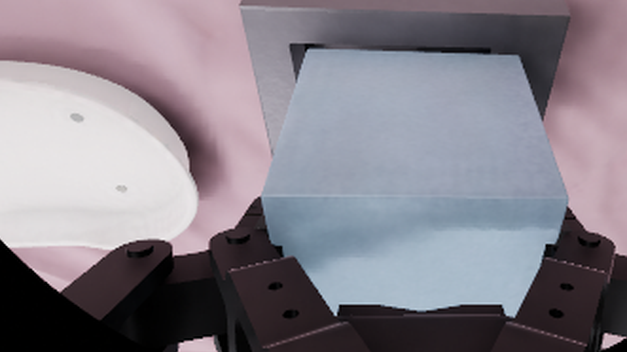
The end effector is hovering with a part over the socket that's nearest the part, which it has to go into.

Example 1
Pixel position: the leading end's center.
(411, 135)

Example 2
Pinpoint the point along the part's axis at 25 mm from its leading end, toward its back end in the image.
(411, 182)

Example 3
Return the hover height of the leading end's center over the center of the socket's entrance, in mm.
6.3

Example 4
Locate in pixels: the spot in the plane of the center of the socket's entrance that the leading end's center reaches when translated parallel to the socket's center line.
(411, 123)

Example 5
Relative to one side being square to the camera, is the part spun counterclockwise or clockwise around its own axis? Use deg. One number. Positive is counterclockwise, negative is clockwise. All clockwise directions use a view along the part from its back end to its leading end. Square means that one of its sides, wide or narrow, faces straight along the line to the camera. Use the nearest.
-3

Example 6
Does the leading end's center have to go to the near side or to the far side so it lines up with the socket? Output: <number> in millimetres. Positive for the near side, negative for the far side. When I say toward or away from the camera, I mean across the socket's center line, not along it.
+0.1

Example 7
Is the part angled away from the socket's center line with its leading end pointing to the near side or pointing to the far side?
far side
